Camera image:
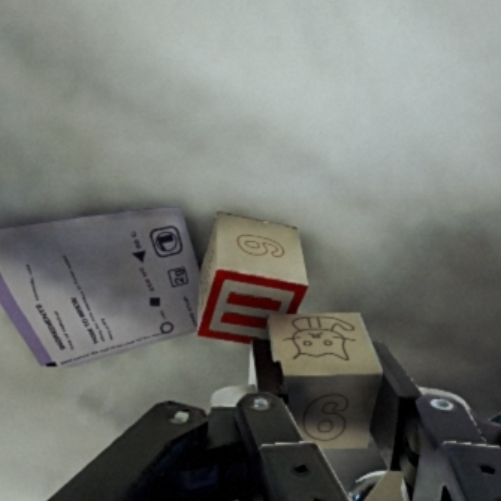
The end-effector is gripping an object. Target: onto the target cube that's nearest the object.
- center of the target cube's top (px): [250, 312]
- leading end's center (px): [309, 349]
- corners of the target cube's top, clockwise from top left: [216, 268], [309, 286], [280, 350], [195, 337]
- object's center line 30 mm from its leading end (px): [325, 414]
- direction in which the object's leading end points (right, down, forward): [-0.02, -0.52, 0.85]
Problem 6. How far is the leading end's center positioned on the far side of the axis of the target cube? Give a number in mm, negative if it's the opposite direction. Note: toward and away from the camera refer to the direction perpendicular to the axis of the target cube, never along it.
17.7
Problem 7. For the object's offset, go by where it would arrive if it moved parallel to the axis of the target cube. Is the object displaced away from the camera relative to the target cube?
Yes
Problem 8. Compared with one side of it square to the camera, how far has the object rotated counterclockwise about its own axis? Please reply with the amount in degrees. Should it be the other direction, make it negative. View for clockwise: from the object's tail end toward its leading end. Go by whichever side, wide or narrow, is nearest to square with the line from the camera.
-14
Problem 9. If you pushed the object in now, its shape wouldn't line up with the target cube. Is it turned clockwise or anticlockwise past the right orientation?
It's turned anticlockwise past it.
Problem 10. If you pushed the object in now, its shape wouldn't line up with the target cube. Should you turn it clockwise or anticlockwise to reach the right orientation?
Turn it clockwise.
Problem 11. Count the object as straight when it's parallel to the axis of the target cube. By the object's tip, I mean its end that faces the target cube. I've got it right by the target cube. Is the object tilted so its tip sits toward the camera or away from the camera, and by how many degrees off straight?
Tip away from the camera, 10°
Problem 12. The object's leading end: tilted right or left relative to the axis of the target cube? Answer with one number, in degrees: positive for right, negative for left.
-1
